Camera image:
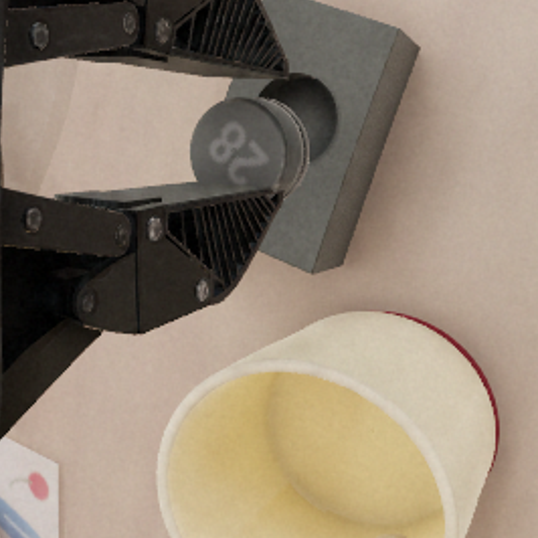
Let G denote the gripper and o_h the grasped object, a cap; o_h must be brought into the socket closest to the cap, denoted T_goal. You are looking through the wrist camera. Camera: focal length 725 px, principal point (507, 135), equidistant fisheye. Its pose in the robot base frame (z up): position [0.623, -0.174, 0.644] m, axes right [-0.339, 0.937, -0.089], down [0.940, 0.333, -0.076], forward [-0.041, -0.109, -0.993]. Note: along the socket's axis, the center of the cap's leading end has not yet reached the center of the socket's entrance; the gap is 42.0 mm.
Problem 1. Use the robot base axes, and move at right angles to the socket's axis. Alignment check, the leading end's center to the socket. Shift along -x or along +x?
-x
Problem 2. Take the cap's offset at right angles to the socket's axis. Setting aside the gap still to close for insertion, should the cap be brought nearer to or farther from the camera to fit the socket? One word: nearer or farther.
farther
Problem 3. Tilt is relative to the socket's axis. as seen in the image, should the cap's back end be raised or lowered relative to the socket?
it should be raised.
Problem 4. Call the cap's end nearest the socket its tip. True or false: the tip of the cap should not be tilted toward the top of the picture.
True
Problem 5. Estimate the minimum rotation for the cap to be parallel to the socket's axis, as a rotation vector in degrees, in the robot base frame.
[2, -4, 0]
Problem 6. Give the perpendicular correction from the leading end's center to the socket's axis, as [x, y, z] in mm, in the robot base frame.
[-10.3, -11.2, 0.0]
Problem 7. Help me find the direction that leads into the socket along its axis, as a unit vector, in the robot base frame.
[0.00, 0.00, -1.00]
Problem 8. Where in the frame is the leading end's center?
(260, 151)
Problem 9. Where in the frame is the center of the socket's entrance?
(293, 119)
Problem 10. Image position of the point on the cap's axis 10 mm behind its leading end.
(246, 152)
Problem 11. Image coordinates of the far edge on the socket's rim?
(252, 111)
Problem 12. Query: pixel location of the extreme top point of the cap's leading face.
(269, 98)
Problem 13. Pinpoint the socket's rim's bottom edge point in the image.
(284, 165)
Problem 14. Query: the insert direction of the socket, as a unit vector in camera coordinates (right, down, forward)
[0.09, 0.08, 0.99]
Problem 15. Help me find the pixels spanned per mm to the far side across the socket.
2.6
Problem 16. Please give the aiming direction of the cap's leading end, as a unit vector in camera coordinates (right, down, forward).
[0.07, 0.00, 1.00]
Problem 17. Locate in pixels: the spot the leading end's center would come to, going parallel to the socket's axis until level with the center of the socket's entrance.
(311, 158)
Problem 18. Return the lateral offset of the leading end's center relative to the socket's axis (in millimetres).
15
